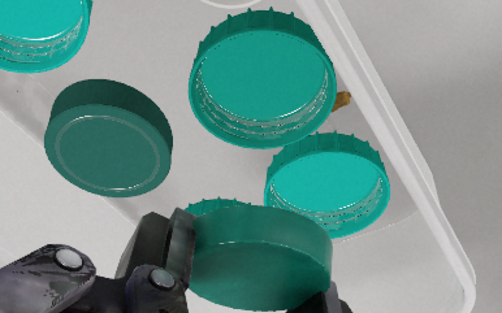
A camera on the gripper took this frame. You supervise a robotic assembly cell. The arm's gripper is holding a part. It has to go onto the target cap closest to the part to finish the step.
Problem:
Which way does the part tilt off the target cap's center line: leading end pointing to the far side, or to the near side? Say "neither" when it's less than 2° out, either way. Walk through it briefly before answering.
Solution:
Leading end at x=256, y=247
10 mm back along its center line: x=254, y=279
If it were straight, that would be at x=256, y=276
The difference has a component of 3.0 px to the far side
At about 2.17 px/mm, that's 3.0 / 2.17 = 1.4 mm
Its back end leans asin(1.4 / 10) = 8° that way, so its leading end points to the near side
=> Near side

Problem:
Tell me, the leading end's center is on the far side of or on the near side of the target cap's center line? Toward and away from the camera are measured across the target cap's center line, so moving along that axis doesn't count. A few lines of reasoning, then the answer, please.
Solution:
Leading end at x=256, y=247, target cap at x=262, y=96
Gap along the axis ≈ 34.5 mm
Pushed straight on, it lands at x=258, y=158
Its miss has a component of 62.2 px to the far side
Scale that way ≈ 2.64 px/mm
Offset = 62.2 / 2.64 = 23.6 mm
=> Far side

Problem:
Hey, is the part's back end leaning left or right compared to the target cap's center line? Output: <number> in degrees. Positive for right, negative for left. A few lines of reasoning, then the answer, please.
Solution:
Leading end at x=256, y=247
10 mm back along its center line: x=254, y=279
If it were straight, that would be at x=256, y=276
The difference has a component of 1.9 px left
At about 3.76 px/mm, that's 1.9 / 3.76 = 0.5 mm
Its back end leans asin(0.5 / 10) = 3° that way, so its leading end points right
=> -3

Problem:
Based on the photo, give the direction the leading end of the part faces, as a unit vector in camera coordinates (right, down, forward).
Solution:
[0.09, -0.88, 0.46]

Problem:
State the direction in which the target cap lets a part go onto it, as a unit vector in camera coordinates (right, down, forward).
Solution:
[0.04, -0.81, 0.58]
